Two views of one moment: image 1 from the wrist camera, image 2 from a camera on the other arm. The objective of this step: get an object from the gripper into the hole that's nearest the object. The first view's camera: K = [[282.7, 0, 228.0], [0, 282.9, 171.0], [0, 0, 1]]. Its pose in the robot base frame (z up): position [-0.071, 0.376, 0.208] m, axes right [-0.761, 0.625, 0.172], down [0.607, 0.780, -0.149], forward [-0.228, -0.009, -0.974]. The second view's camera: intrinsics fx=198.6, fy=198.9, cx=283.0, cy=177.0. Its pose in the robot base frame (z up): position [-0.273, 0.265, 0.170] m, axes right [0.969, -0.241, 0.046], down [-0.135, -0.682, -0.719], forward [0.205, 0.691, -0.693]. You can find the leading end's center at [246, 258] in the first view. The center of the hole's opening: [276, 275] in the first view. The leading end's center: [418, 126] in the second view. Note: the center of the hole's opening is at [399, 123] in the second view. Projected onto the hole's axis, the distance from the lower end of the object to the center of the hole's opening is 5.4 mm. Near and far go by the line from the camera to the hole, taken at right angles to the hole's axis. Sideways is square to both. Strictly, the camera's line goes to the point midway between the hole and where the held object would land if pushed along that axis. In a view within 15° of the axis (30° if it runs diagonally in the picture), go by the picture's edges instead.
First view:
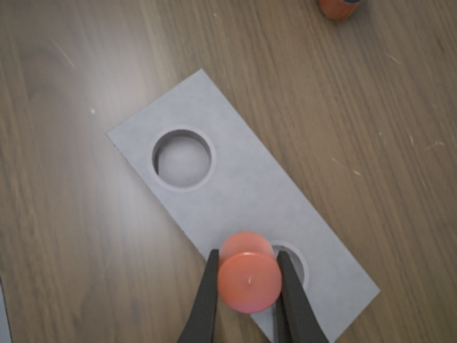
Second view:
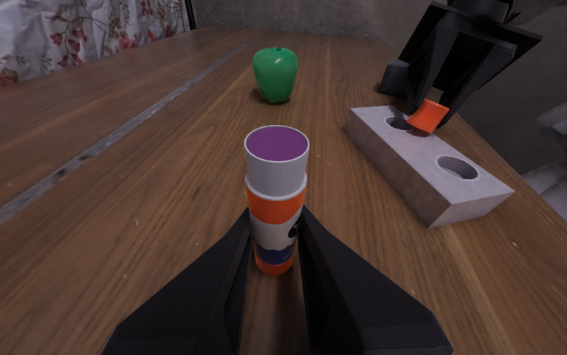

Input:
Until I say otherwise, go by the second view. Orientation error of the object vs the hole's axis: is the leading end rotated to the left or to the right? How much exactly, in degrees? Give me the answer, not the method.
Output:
left, 8 degrees
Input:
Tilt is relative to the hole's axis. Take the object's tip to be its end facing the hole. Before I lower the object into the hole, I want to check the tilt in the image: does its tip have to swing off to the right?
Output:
Yes
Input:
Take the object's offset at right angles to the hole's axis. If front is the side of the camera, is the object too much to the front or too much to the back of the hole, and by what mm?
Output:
Too much to the front, 6 mm.
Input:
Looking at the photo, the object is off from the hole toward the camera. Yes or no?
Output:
Yes
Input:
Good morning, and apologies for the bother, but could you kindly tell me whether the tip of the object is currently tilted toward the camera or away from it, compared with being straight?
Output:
Toward
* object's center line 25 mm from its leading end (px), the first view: [249, 283]
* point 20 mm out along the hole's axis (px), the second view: [408, 106]
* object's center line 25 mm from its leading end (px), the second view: [436, 103]
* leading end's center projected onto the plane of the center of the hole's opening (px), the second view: [416, 131]
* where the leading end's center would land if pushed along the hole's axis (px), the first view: [243, 256]
